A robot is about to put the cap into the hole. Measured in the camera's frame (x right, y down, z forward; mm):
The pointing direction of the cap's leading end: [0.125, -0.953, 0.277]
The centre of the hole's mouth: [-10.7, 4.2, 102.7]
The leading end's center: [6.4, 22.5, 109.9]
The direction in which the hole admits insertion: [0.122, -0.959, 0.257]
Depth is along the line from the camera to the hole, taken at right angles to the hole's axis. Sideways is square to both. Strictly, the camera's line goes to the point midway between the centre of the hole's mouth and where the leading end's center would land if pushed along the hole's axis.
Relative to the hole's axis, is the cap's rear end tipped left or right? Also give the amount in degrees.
left, 0.2°

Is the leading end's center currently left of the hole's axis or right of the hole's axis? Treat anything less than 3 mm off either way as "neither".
right

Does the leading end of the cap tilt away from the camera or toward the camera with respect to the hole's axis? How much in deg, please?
away, 1.2°

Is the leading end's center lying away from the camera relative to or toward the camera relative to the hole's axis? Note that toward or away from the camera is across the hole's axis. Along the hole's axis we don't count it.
away
